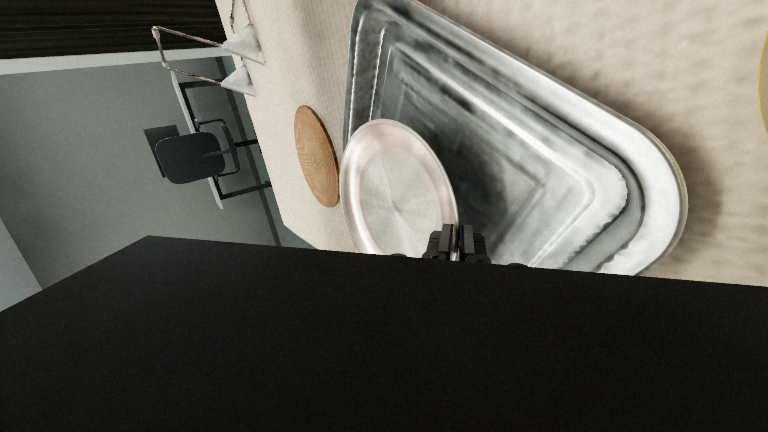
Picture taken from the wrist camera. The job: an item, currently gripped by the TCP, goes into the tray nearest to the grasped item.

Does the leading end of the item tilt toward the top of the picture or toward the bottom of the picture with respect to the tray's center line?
Down

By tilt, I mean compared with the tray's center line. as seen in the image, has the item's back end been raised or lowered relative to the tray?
it's been raised.

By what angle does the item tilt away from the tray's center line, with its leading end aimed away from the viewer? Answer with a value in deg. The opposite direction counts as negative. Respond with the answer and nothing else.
8

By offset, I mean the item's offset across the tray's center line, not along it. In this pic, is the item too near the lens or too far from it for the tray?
Too far

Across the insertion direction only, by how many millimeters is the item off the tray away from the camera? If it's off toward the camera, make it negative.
+33 mm

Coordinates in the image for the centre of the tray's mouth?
x=427, y=172

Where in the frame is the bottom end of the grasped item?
x=395, y=209

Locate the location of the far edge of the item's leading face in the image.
x=362, y=218

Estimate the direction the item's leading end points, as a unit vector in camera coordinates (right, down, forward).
[0.77, -0.25, 0.59]

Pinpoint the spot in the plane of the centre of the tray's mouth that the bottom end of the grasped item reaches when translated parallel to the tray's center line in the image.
x=412, y=202

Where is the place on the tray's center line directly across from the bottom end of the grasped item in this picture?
x=409, y=178

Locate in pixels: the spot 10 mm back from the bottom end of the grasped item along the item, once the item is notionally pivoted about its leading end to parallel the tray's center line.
x=385, y=212
